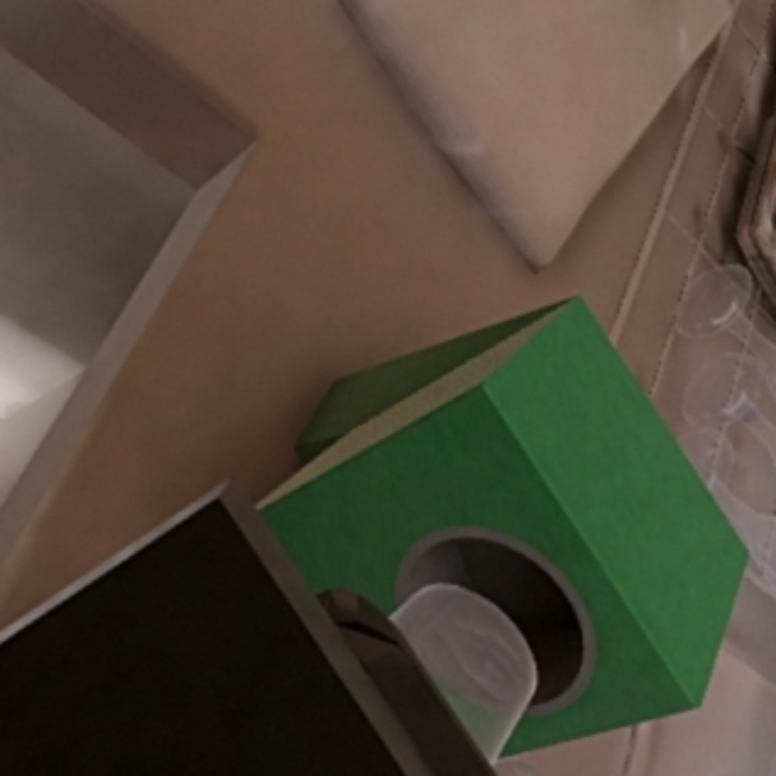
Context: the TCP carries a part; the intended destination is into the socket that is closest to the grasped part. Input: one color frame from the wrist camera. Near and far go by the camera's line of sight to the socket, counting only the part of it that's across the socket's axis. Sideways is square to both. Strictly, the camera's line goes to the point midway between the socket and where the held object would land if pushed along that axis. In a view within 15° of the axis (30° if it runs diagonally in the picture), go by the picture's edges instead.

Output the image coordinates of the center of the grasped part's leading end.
(473, 643)

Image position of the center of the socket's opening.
(490, 623)

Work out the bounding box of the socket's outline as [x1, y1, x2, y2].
[405, 537, 583, 705]

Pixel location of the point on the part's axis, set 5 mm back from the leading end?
(456, 663)

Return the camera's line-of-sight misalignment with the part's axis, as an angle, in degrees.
53.7°

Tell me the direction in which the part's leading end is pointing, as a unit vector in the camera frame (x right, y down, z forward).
[0.56, -0.40, 0.72]

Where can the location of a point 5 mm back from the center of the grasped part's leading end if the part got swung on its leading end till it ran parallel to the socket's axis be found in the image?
(460, 662)

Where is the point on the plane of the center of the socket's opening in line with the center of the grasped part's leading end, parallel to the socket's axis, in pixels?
(478, 635)

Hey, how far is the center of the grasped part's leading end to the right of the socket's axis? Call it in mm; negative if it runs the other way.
-0.5

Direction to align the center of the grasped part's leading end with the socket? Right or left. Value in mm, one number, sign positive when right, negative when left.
+0.5

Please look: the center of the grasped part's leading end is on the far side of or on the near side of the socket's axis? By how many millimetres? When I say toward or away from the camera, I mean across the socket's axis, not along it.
far side, 3.8 mm

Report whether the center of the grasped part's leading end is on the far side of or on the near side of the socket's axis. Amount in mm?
far side, 3.8 mm

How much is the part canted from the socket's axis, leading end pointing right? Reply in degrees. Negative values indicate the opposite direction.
+3.4

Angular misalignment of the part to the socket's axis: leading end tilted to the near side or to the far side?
near side

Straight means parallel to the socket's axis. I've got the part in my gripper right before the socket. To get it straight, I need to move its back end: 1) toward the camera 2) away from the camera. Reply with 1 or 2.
1
